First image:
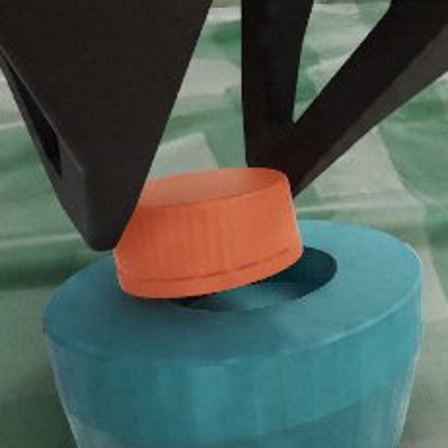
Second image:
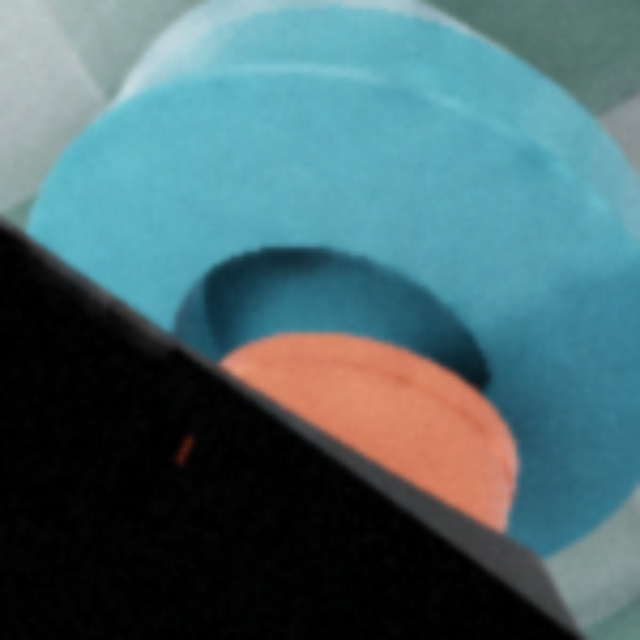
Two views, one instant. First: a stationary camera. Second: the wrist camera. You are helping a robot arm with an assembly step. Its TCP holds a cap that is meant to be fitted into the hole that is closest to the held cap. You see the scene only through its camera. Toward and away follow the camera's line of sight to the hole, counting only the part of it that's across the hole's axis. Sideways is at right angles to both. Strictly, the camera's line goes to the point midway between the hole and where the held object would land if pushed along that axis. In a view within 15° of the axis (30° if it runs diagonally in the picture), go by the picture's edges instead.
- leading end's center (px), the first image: (216,263)
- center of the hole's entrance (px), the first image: (252,273)
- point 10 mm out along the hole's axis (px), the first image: (247,228)
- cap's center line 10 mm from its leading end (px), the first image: (206,216)
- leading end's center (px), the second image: (356,448)
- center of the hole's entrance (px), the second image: (326,384)
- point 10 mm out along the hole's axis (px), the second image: (301,452)
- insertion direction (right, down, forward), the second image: [0.16, -0.45, 0.88]
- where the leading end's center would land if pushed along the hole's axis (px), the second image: (363,425)
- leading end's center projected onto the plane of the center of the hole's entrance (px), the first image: (218,279)
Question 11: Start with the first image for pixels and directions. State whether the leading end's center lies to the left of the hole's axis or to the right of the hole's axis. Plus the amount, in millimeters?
6 mm left
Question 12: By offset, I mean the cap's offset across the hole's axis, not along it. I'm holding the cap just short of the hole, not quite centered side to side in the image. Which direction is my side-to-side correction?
Rightward.
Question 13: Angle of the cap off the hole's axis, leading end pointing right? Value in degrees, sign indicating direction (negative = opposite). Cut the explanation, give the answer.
4
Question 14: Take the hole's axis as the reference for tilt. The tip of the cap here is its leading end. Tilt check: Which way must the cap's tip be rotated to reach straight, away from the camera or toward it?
The tip must be rotated 4° away from the camera.
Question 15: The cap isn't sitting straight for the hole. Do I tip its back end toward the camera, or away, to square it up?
Toward
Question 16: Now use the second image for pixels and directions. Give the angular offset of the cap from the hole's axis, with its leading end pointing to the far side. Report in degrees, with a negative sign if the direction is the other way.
-6
